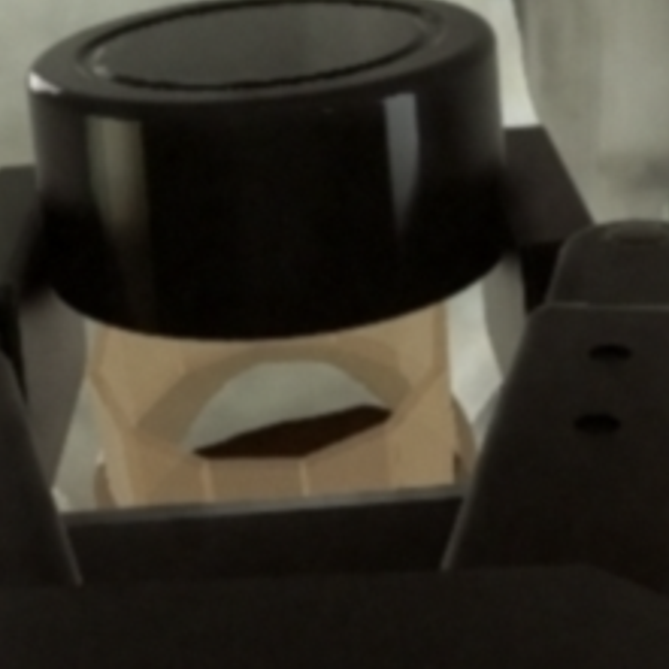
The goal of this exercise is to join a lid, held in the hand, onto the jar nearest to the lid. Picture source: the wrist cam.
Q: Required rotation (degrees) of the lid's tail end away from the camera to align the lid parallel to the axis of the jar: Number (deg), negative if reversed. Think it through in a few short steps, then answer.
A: If it were straight, the lid would be seen about 52° from end-on
It's seen about 69° from end-on
Its tail end leans 69 - 52 = 17° farther from the camera, so its lower end points closer to the camera
So: -17

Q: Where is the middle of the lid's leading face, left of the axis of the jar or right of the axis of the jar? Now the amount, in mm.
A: right, 1.9 mm

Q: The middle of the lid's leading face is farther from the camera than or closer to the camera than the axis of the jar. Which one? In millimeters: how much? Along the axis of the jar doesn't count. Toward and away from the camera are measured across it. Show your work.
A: Lower end at (278,246), jar at (269,335)
Gap along the axis ≈ 17.3 mm
Pushed straight on, it lands at (293,383)
Its miss has a component of 50.4 px closer to the camera
Scale that way ≈ 6.66 px/mm
Offset = 50.4 / 6.66 = 7.6 mm
So: closer, 7.6 mm
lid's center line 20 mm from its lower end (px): (259,43)
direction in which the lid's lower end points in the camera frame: [0.09, 0.98, 0.19]
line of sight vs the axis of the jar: 49°
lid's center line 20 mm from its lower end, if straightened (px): (260,69)
